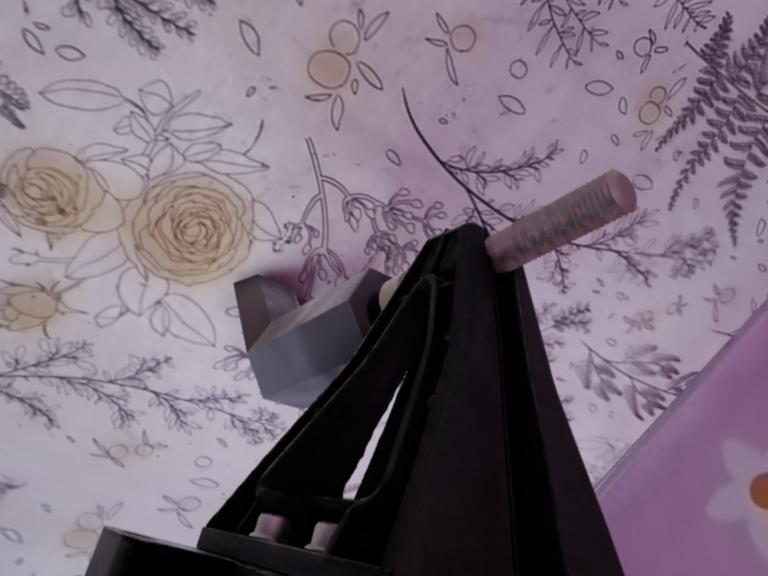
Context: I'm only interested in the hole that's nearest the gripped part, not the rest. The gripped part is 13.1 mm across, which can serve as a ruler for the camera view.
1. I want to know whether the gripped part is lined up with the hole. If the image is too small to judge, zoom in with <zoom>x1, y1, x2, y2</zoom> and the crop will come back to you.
<zoom>250, 90, 610, 450</zoom>
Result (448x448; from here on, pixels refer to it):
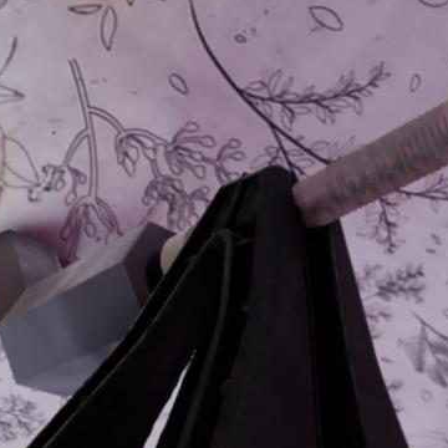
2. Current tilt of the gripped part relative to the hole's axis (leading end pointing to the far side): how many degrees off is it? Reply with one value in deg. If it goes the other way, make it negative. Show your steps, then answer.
If it were straight, the gripped part would be seen about 49° from end-on
It's seen about 44° from end-on
Its tail end leans 49 - 44 = 5° to the near side, so its leading end points to the far side
=> +5
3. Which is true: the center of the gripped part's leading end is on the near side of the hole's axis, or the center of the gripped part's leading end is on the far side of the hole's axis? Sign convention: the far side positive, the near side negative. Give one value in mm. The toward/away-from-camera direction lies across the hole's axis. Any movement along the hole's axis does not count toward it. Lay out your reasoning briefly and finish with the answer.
Leading end at (185, 268), hole at (174, 282)
Gap along the axis ≈ 8.2 mm
Pushed straight in, it lands at (157, 282)
Its miss has a component of 14.8 px to the near side
Scale that way ≈ 3.35 px/mm
Offset = 14.8 / 3.35 = 4.4 mm
=> -4.4
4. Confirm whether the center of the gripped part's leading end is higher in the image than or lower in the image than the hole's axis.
higher
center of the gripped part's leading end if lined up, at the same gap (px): (202, 269)
